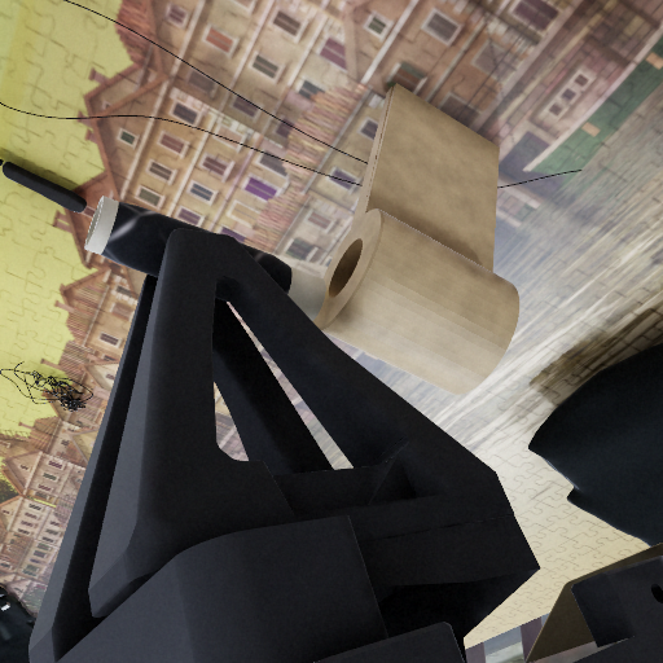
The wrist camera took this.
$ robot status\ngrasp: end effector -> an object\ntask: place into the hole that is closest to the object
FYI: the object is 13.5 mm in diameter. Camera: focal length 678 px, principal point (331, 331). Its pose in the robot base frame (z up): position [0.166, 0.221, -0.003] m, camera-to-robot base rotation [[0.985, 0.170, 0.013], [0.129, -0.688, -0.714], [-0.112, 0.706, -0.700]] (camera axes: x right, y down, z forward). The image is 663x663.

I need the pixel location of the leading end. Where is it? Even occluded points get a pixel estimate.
(313, 300)

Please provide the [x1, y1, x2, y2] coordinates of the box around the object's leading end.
[301, 277, 325, 323]

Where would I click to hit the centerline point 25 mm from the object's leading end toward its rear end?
(216, 266)

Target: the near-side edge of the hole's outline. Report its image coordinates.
(353, 271)

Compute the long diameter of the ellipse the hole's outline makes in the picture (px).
67

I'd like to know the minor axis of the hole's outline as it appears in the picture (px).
17

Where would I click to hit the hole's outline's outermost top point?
(360, 238)

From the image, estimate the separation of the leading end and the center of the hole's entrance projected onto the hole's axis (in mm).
2.9

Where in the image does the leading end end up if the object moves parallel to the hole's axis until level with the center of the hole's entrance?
(323, 305)

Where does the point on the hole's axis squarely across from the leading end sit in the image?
(334, 262)

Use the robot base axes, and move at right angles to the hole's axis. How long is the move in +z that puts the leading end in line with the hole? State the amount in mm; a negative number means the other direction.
-5.1

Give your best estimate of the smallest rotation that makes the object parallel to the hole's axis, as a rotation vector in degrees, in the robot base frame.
[-4, -11, 2]

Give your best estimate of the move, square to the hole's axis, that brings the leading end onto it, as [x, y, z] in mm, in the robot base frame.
[3.5, 8.5, -5.1]

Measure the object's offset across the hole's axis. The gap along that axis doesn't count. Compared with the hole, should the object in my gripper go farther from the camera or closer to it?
It should go closer to the camera.

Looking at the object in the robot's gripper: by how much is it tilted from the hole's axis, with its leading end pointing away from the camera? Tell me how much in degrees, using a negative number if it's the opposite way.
+10

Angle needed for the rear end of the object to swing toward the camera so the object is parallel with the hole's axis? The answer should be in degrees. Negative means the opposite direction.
-10

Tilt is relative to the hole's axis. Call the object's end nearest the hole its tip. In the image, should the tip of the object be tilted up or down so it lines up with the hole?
down

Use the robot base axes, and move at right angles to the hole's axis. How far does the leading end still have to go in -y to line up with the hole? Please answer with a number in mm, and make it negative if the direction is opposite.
-8.5
